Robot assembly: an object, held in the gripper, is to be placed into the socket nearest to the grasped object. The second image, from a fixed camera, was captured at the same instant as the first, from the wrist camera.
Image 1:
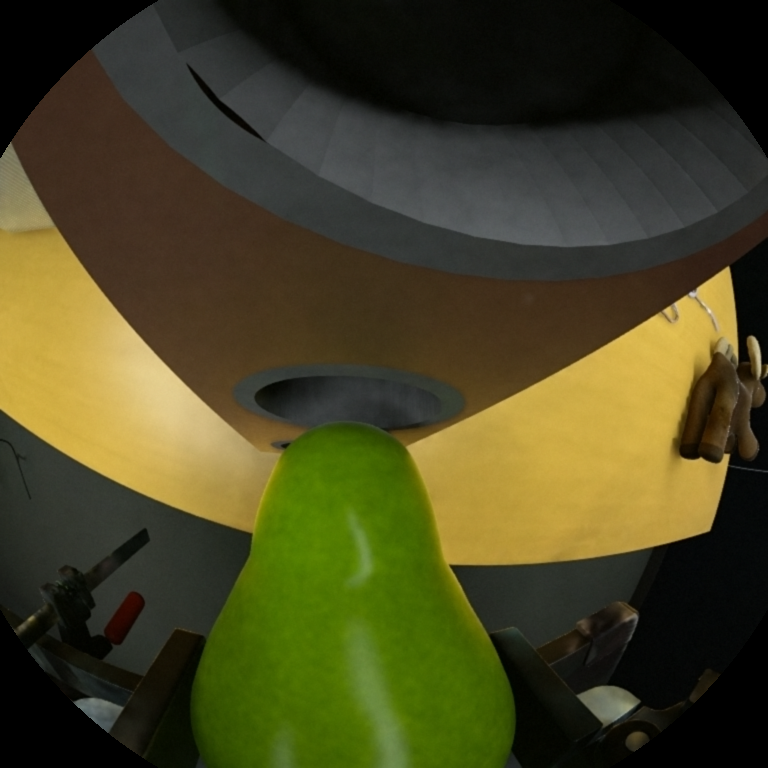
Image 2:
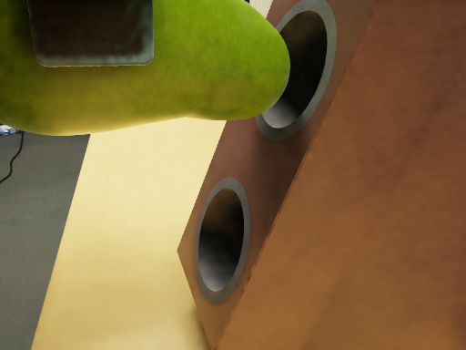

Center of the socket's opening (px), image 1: (348, 409)
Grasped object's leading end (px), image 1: (348, 426)
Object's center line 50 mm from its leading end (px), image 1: (349, 656)
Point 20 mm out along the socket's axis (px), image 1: (345, 512)
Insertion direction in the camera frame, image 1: [0.01, -0.94, 0.34]
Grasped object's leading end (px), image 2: (278, 82)
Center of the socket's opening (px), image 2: (290, 69)
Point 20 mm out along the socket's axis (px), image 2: (233, 51)
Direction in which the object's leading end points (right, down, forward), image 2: [0.86, 0.22, 0.46]
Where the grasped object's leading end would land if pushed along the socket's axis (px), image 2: (284, 84)
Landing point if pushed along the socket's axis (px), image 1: (348, 415)
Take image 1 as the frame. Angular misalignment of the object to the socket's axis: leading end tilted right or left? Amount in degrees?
Left, 0.9°
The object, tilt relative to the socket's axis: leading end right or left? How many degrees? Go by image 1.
Left, 0.9°
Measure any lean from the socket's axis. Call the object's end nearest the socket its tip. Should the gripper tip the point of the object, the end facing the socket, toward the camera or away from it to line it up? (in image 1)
Toward the camera
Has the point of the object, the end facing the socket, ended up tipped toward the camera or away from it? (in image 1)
Away from it
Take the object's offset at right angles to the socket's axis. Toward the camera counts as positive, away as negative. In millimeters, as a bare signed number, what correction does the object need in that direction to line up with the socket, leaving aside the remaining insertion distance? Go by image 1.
4.7
